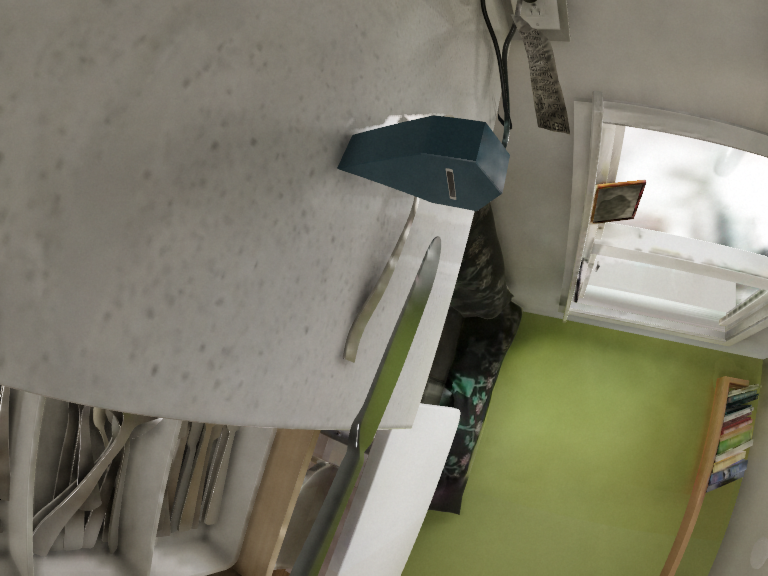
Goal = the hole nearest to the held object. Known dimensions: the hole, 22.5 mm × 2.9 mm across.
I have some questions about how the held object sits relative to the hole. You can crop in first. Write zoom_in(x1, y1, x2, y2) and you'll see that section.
zoom_in(290, 120, 560, 390)
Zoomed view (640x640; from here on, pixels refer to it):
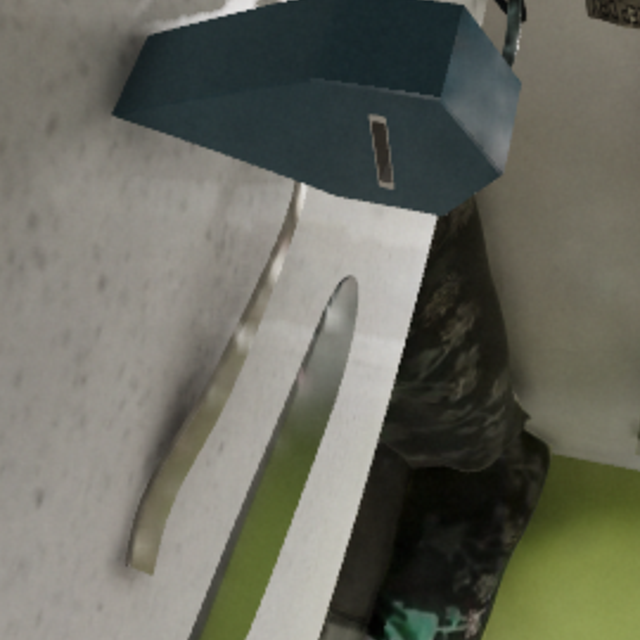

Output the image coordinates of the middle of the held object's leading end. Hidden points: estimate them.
(356, 288)

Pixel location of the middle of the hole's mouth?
(382, 153)

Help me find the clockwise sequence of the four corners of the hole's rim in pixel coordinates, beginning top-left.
(370, 120), (385, 123), (392, 184), (379, 181)

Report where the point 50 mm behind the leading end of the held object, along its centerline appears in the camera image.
(277, 494)

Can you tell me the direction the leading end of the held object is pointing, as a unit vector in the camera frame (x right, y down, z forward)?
[0.34, -0.73, 0.59]

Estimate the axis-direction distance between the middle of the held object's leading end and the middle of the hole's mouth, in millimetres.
30 mm

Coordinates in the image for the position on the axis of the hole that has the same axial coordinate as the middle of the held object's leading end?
(345, 280)

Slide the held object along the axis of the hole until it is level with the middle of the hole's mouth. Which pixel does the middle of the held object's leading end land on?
(392, 163)

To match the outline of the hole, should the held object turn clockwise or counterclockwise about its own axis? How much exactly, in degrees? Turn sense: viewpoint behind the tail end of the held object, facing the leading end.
clockwise, 3°

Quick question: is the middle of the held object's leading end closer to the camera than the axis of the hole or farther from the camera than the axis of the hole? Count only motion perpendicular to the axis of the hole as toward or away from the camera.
farther

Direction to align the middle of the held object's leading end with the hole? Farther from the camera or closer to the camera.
closer

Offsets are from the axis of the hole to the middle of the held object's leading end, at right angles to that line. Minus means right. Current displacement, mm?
-3 mm

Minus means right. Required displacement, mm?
3 mm

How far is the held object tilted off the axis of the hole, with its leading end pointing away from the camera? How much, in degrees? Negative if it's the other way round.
24

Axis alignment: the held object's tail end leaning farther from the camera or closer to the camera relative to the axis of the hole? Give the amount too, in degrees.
closer, 24°
